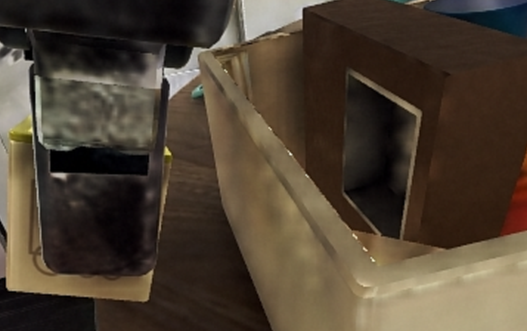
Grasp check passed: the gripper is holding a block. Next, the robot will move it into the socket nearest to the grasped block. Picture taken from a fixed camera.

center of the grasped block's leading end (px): (153, 213)
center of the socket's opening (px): (372, 161)
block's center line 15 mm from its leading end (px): (85, 204)
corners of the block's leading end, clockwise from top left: (157, 132), (173, 156), (148, 304), (139, 251)
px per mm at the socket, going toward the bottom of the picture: 4.1
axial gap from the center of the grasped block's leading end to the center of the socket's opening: 56 mm
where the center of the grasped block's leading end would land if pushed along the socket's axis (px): (392, 154)

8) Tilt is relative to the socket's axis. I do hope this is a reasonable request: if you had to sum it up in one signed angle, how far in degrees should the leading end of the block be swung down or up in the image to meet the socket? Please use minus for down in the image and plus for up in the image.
+21°

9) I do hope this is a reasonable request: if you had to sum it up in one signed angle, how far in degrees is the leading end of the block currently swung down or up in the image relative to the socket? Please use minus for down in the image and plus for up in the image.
-21°

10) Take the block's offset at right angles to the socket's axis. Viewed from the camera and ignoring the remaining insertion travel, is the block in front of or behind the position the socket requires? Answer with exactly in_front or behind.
in_front

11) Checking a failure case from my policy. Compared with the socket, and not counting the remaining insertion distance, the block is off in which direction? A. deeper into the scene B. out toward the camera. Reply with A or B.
B

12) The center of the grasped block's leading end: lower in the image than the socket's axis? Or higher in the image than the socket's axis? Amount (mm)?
0 mm

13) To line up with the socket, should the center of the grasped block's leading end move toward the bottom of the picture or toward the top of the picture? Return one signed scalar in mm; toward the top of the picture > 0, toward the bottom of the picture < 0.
0

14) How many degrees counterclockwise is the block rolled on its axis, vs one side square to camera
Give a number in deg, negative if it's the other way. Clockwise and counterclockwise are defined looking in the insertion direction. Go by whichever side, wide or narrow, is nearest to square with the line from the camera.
-17

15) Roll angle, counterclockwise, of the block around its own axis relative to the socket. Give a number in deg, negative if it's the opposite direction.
12

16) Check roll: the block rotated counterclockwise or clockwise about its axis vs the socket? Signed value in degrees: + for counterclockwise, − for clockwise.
12

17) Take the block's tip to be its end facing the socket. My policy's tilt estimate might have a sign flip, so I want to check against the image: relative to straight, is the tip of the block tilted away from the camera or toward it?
The tip is tilted away from the camera.
